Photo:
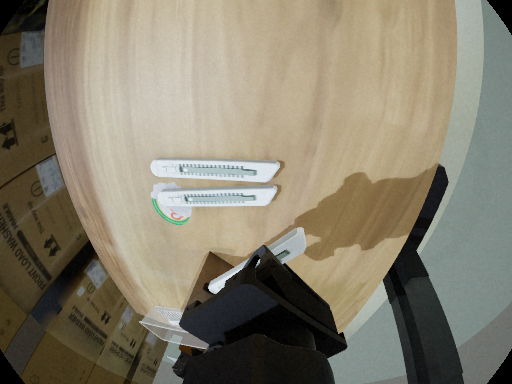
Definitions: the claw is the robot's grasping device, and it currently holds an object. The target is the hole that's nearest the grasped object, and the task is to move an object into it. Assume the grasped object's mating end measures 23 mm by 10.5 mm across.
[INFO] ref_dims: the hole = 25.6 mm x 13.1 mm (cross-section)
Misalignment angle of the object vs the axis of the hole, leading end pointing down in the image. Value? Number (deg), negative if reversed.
-3

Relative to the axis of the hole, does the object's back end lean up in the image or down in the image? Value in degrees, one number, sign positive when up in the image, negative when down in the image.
-3

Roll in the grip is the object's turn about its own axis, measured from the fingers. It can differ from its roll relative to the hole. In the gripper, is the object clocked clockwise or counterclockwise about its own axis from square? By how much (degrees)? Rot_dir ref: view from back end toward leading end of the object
Counterclockwise, 6 deg

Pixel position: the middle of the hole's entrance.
[211, 290]

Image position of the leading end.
[213, 289]

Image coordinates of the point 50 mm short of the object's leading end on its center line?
[235, 277]

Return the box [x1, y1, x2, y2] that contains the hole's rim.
[203, 282, 220, 297]

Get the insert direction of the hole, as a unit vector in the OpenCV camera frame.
[-0.63, 0.63, 0.46]

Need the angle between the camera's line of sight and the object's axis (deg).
36 deg

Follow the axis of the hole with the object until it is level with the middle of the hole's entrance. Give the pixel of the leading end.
[210, 290]

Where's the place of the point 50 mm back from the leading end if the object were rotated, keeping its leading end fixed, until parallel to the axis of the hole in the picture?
[234, 276]
